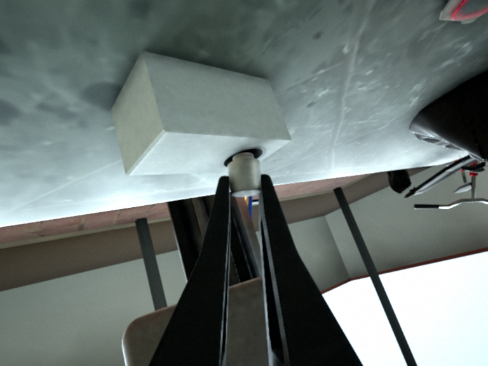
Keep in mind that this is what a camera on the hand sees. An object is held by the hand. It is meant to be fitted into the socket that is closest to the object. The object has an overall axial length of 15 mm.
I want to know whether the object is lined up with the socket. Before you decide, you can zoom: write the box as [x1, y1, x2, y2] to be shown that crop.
[180, 110, 280, 210]
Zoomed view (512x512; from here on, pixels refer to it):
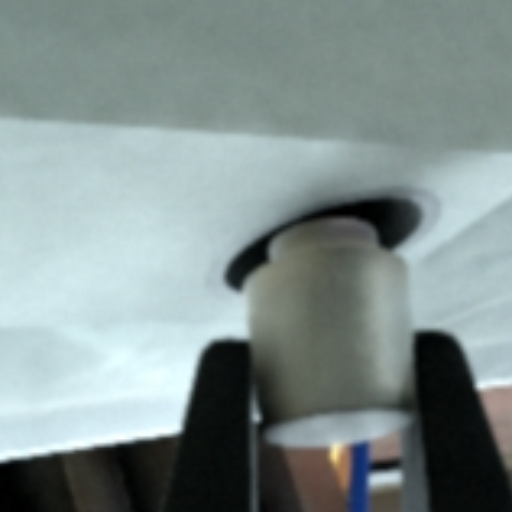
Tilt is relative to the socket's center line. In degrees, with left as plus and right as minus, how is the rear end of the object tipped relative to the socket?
+11°
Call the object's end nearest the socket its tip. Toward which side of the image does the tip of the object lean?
Right
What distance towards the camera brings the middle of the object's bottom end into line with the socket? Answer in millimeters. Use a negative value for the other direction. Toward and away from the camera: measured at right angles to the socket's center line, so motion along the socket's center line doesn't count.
-6.4
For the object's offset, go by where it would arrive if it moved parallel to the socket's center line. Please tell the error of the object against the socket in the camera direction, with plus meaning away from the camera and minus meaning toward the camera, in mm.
-6.4 mm
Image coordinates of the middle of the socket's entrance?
(323,248)
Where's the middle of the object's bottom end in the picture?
(322,235)
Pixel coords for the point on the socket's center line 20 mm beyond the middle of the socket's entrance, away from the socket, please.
(404,489)
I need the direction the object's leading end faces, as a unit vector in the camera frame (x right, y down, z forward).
[-0.11, -0.96, 0.26]
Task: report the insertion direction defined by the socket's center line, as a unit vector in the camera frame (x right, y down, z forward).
[-0.30, -0.92, 0.26]
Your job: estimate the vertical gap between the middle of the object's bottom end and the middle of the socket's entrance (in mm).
1.3 mm
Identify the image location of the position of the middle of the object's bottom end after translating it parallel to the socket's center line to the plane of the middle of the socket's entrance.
(316,219)
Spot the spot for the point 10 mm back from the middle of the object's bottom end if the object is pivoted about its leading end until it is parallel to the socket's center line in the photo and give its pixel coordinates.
(364,360)
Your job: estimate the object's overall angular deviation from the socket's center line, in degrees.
11 degrees
